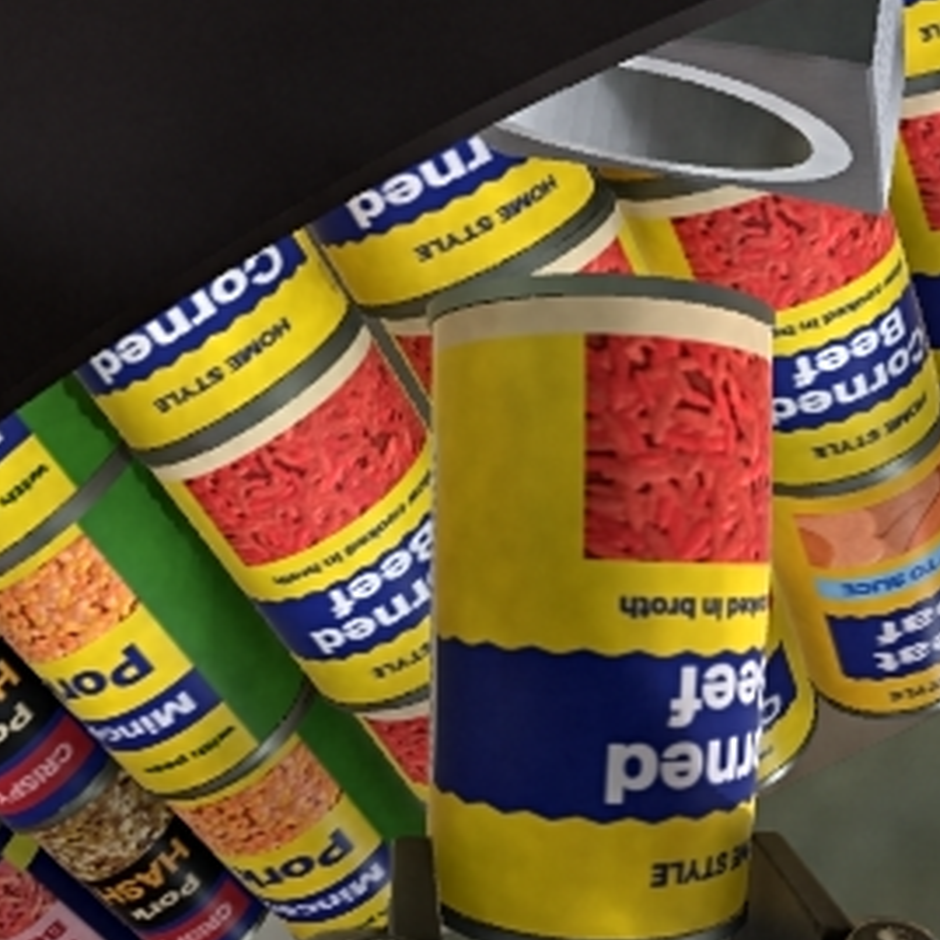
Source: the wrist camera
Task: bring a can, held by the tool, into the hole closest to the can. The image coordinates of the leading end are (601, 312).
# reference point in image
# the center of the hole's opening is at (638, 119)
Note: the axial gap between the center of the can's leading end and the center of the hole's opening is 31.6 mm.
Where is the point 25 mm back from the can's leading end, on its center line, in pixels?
(601, 473)

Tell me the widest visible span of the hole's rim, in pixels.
355

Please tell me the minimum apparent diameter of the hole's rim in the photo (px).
86

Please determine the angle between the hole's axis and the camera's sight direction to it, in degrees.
75

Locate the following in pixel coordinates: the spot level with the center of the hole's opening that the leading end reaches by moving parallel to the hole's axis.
(635, 119)

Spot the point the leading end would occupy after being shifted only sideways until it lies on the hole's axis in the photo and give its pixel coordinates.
(605, 313)

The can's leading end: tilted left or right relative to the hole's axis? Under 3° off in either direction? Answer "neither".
Left

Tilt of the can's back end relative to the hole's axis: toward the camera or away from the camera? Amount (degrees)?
7° toward

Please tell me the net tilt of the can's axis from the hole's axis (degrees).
13
